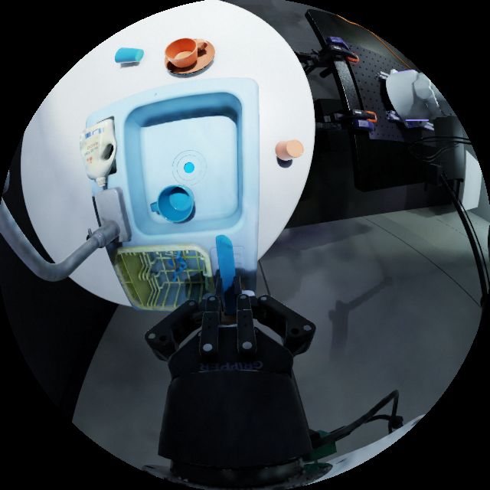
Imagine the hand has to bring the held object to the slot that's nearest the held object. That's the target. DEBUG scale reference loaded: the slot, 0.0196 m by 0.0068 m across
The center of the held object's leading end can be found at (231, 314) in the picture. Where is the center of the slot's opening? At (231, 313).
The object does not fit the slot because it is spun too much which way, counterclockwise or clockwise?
counterclockwise
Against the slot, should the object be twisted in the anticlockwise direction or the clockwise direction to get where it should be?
clockwise
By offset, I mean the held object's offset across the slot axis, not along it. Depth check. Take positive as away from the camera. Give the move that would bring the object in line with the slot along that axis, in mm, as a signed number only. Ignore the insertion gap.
+4.0
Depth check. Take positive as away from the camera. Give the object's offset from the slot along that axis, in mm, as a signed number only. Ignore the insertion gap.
-4.0
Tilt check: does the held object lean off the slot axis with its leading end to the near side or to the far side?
Near side
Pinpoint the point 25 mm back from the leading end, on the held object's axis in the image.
(229, 298)
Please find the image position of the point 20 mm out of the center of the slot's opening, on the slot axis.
(229, 303)
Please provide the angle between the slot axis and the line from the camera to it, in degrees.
40
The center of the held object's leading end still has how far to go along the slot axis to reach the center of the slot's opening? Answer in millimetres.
2.8 mm
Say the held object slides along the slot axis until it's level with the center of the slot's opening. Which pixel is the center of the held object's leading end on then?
(232, 315)
